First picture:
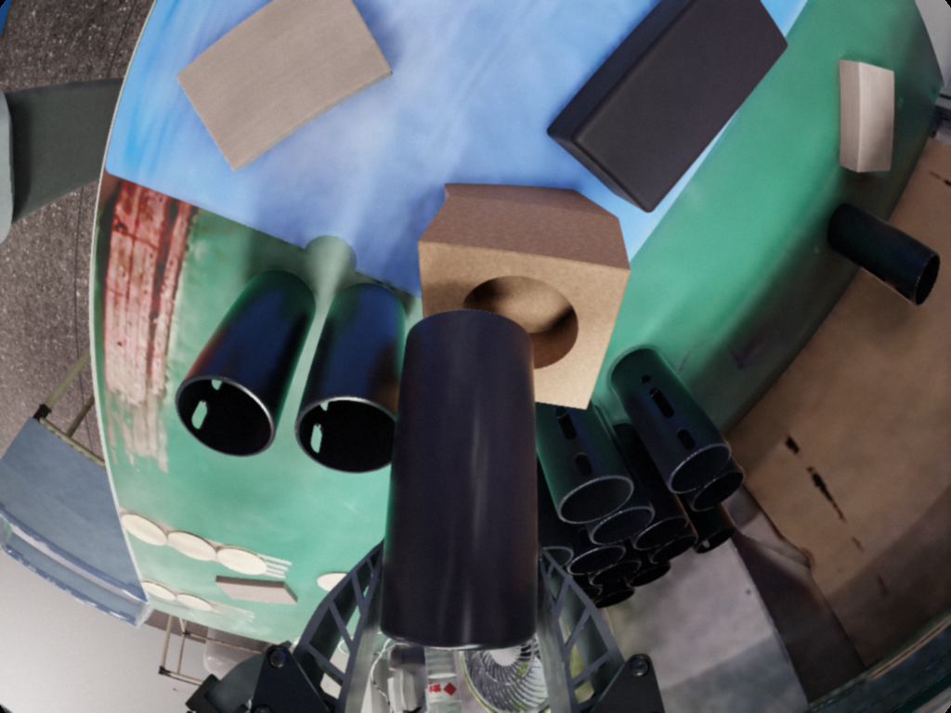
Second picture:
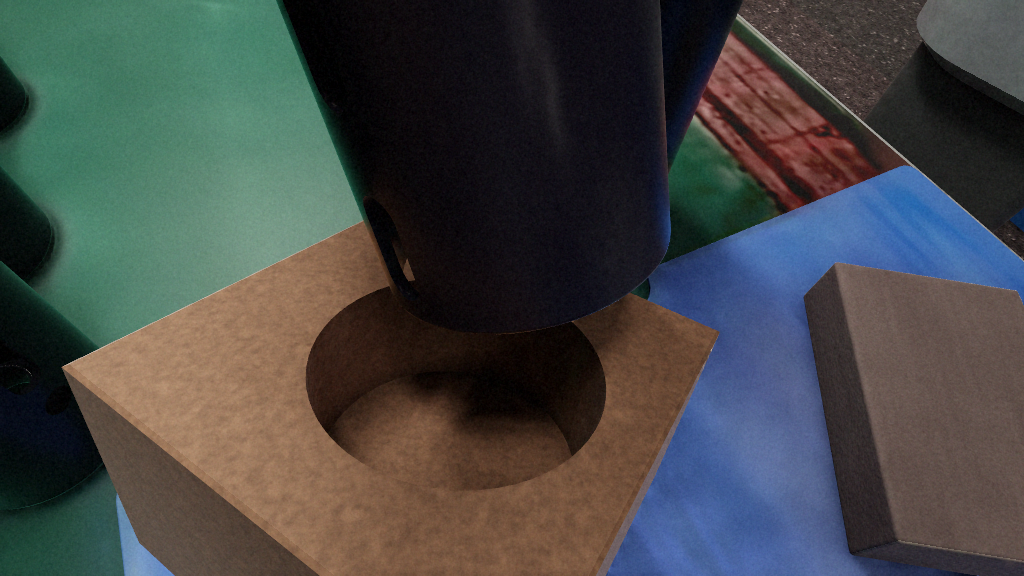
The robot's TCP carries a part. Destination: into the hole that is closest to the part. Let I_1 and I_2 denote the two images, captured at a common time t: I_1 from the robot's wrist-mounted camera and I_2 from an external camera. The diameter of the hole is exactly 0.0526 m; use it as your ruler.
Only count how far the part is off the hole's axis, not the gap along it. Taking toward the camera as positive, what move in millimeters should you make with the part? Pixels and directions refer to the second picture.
16.1 mm

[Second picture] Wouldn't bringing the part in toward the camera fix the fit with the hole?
Yes

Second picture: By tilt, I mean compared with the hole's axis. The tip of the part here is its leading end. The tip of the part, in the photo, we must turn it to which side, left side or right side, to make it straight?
left

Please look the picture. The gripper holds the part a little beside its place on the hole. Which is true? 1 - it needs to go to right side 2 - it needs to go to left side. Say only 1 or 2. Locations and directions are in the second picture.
2

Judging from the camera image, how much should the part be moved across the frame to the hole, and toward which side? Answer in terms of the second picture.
8.6 mm toward the left
